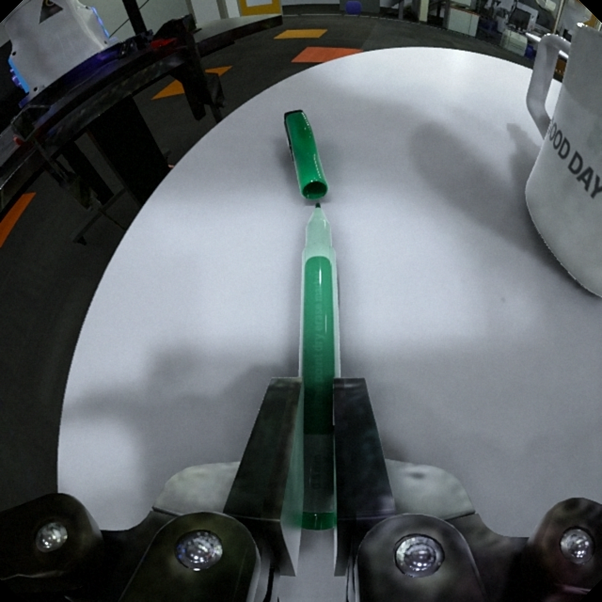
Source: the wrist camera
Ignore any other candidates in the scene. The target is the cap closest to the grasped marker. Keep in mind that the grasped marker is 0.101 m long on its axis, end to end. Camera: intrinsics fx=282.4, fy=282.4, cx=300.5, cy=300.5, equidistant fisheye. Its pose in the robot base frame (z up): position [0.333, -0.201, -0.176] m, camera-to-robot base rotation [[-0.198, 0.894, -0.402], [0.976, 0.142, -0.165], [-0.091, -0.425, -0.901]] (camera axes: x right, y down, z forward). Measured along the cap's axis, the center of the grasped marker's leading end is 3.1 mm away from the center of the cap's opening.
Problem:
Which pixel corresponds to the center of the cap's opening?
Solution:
[314, 190]
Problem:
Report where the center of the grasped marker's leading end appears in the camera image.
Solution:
[317, 201]
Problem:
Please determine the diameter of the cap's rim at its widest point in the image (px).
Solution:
24 px
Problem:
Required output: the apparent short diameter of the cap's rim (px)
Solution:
17 px
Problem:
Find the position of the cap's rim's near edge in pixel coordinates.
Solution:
[312, 182]
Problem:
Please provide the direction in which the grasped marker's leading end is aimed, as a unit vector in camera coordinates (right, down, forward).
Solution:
[0.02, -0.87, 0.49]
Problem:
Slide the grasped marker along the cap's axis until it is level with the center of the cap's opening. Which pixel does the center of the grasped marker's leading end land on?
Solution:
[316, 195]
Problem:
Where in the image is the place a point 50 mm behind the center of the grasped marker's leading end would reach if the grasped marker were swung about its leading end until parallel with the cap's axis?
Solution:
[350, 331]
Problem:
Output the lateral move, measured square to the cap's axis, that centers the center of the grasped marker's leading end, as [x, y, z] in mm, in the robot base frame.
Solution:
[0.3, -0.4, 2.9]
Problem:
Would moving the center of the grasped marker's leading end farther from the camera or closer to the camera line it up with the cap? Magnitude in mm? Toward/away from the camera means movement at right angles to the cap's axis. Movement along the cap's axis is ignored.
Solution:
closer, 3 mm
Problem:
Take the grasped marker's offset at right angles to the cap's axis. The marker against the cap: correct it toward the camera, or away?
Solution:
toward the camera
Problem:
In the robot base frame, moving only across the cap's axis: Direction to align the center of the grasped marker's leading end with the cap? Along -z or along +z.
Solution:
+z
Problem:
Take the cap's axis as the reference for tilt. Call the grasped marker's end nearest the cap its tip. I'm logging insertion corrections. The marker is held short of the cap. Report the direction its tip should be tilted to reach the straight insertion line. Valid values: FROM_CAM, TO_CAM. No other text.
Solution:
TO_CAM
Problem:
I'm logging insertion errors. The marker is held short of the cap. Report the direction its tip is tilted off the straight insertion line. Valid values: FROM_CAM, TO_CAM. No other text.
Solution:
FROM_CAM
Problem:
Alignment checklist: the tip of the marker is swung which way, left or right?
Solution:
right
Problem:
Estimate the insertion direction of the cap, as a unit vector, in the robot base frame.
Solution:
[-0.94, -0.35, 0.04]
